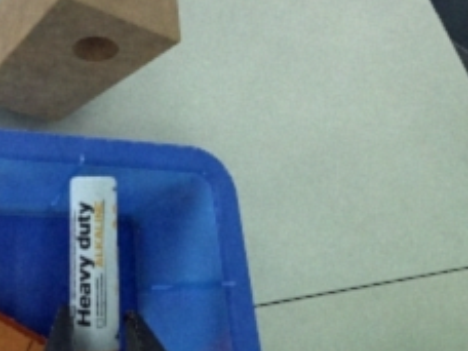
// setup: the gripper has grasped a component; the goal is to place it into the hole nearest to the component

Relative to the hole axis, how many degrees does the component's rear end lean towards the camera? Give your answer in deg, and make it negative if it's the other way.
-11

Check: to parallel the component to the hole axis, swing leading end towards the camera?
No

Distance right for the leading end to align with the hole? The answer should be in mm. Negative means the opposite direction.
0.2

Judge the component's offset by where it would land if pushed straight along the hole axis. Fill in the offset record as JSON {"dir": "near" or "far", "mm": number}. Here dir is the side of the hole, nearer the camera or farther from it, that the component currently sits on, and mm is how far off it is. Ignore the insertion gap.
{"dir": "near", "mm": 2.1}

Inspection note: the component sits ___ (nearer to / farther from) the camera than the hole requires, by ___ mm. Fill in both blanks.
Nearer to, 2.1 mm
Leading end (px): [93, 177]
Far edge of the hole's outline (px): [95, 61]
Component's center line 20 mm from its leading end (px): [93, 244]
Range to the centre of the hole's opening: 15.8 cm
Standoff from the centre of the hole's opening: 48.5 mm
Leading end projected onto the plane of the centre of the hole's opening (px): [94, 46]
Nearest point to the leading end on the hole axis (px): [93, 179]
